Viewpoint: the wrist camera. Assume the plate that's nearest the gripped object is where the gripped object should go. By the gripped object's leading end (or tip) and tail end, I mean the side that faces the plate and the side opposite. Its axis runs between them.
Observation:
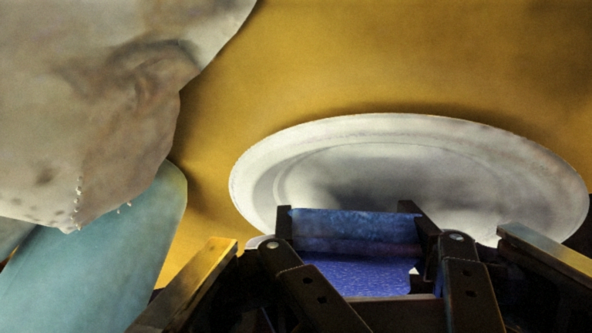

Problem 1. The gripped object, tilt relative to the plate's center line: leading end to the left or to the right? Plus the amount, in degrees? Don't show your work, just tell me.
6° left
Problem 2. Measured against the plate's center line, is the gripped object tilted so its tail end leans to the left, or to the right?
right
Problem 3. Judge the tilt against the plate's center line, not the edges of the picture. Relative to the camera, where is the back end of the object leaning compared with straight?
Away from the camera
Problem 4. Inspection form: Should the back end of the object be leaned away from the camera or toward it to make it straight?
The back end should be leaned 3° toward the camera.
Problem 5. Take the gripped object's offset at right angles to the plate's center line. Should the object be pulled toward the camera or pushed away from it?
pulled
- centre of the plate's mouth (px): [383, 226]
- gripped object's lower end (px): [351, 244]
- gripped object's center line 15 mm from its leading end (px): [351, 270]
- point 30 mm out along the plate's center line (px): [381, 281]
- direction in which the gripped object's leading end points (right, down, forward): [0.07, -0.86, 0.50]
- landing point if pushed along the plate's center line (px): [352, 233]
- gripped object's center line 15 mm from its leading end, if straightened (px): [348, 270]
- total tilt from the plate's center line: 7°
